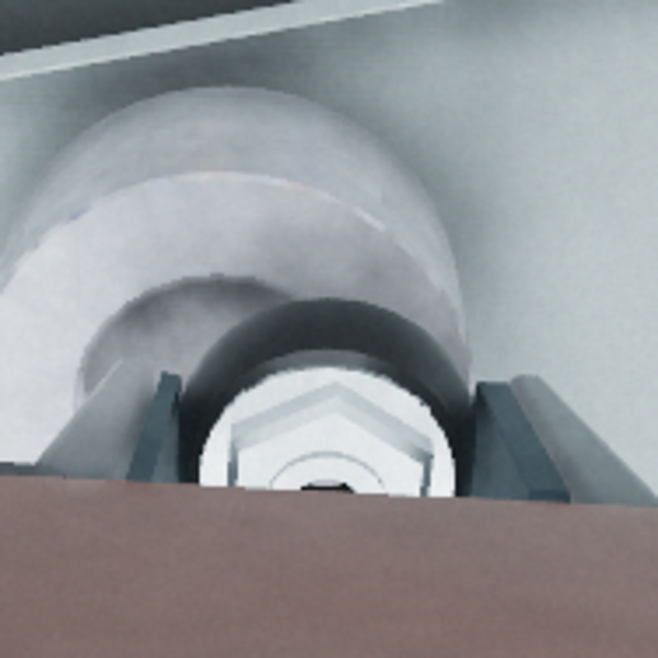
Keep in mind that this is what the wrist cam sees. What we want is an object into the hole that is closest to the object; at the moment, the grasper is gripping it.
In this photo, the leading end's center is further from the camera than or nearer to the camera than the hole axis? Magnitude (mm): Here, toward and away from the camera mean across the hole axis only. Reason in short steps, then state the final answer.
Leading end at (325, 435), hole at (220, 407)
Gap along the axis ≈ 14.3 mm
Pushed straight in, it lands at (322, 365)
Its miss has a component of 43.4 px nearer to the camera
Scale that way ≈ 8.13 px/mm
Offset = 43.4 / 8.13 = 5.3 mm
=> 5.3 mm nearer
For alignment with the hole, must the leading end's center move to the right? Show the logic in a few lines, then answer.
Leading end at (325, 435), hole at (220, 407)
Gap along the axis ≈ 14.3 mm
Pushed straight in, it lands at (322, 365)
Its miss has a component of 102.1 px to the right
Scale that way ≈ 9.39 px/mm
Offset = 102.1 / 9.39 = 10.9 mm
=> No
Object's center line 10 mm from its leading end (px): (326, 484)
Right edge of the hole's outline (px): (370, 408)
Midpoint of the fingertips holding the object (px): (323, 479)
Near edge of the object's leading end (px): (328, 297)
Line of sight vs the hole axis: 30°
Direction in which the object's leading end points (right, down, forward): [0.10, -0.45, 0.89]
